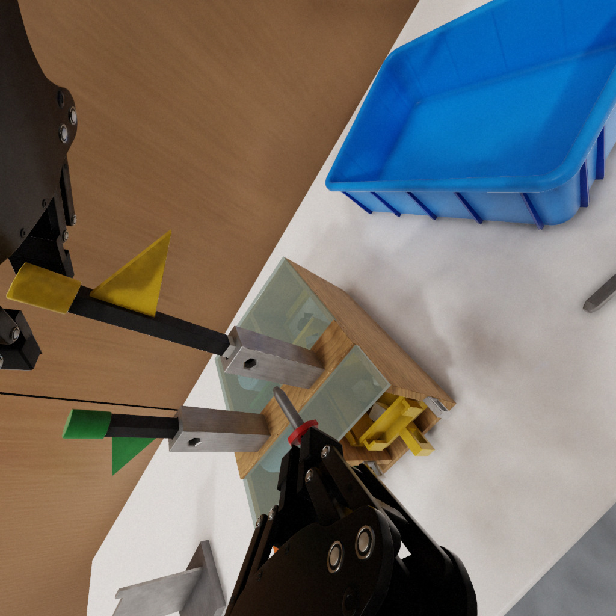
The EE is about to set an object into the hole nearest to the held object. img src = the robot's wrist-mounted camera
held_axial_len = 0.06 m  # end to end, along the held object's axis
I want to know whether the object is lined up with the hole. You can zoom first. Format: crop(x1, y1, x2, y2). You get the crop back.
crop(220, 320, 340, 440)
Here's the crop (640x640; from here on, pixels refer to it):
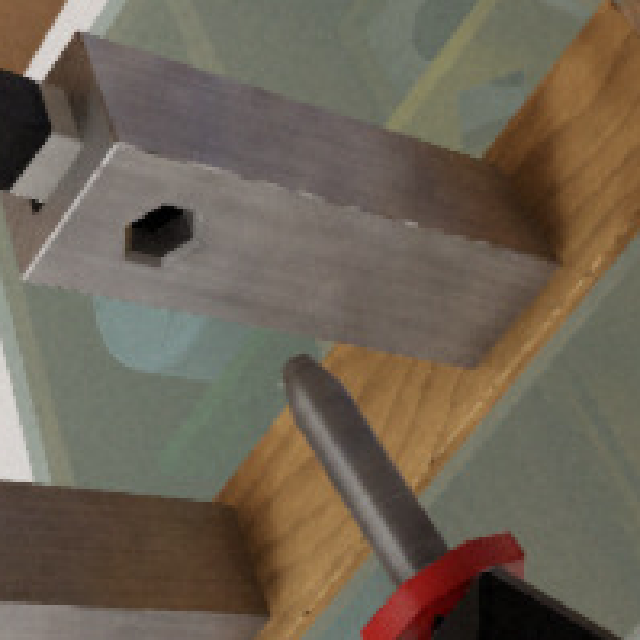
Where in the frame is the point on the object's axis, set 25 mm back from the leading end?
[425, 572]
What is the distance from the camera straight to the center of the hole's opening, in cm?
17.3 cm
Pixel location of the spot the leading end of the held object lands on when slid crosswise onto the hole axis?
[215, 377]
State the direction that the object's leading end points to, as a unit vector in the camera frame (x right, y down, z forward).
[-0.55, -0.62, 0.56]
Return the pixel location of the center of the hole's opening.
[164, 235]
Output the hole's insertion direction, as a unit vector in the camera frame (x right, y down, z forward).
[-0.40, -0.54, 0.74]
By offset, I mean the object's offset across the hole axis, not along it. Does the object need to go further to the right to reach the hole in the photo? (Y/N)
N
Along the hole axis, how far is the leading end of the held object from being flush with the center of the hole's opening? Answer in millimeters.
20.4 mm
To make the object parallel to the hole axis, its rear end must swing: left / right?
Left
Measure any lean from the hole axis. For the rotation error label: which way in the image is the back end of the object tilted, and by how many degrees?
Right, 9°
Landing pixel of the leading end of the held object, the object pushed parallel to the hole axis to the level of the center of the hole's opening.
[236, 225]
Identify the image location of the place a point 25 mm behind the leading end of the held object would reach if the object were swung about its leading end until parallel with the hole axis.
[382, 571]
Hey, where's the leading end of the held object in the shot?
[294, 362]
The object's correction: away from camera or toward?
Toward the camera.
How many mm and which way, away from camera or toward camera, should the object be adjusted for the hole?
3.1 mm toward the camera.
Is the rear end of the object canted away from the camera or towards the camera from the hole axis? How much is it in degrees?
Away, 11 degrees
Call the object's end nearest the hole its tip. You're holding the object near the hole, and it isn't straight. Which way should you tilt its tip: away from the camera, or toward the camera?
away
